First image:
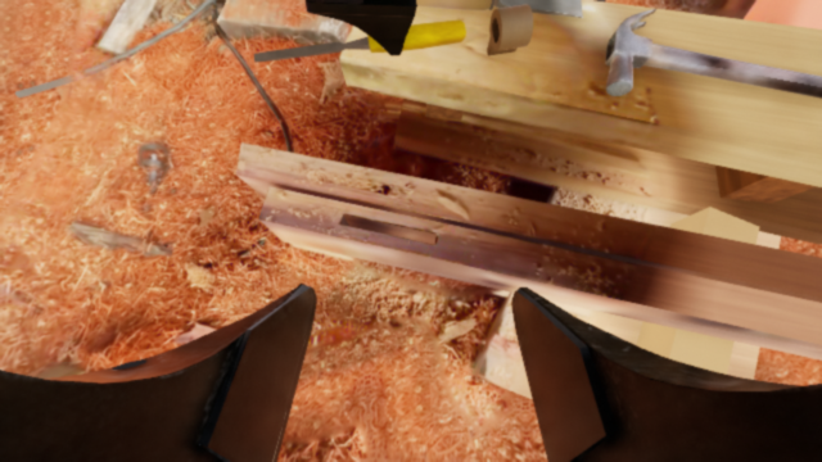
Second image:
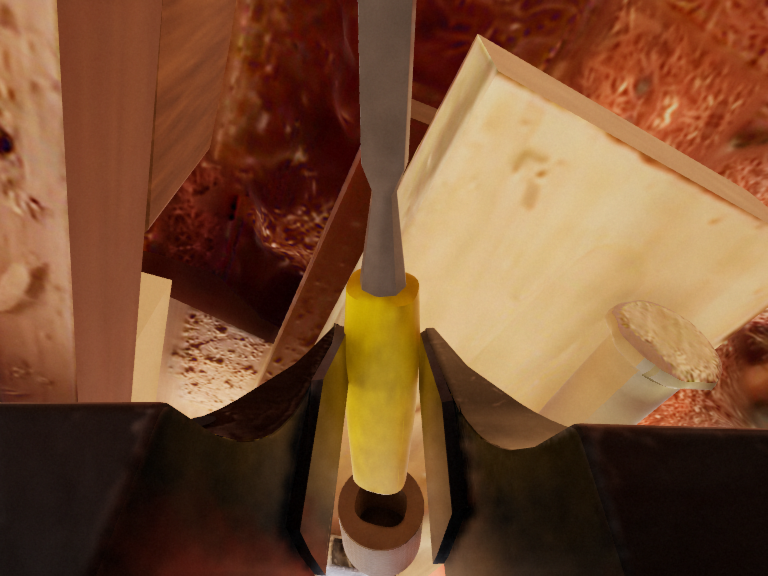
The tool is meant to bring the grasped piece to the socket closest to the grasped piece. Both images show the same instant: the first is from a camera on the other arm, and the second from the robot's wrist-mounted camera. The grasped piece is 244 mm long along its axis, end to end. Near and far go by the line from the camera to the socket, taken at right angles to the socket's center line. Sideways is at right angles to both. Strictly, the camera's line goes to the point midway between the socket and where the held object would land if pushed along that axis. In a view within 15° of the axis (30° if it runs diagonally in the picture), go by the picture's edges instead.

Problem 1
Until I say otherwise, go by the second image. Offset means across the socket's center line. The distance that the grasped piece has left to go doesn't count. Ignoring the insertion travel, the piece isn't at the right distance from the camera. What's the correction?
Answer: Move it farther from the camera.
